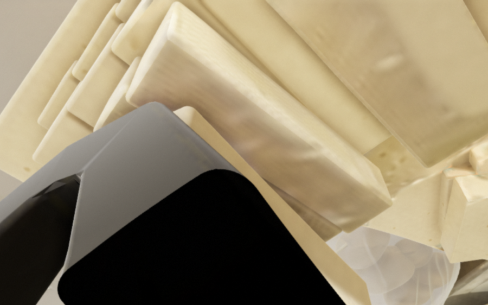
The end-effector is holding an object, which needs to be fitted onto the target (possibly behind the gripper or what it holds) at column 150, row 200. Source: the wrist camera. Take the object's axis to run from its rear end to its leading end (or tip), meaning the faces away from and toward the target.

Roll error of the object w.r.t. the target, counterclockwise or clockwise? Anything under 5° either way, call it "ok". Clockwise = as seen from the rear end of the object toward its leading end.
clockwise
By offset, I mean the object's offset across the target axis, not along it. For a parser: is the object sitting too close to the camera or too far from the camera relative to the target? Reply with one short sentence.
It is too close to the camera.
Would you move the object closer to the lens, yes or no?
No
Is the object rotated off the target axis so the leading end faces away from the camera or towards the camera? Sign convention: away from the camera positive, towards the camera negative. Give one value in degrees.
0
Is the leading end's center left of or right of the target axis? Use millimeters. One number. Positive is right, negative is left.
20
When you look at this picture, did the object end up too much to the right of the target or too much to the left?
right
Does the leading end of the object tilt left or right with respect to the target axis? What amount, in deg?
1° right
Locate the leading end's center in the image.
(250, 228)
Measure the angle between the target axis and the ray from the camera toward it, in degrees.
46
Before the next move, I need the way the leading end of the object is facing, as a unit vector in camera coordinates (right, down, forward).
[0.02, -0.72, 0.69]
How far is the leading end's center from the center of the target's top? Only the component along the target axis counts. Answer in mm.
19 mm
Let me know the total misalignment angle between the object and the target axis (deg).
2
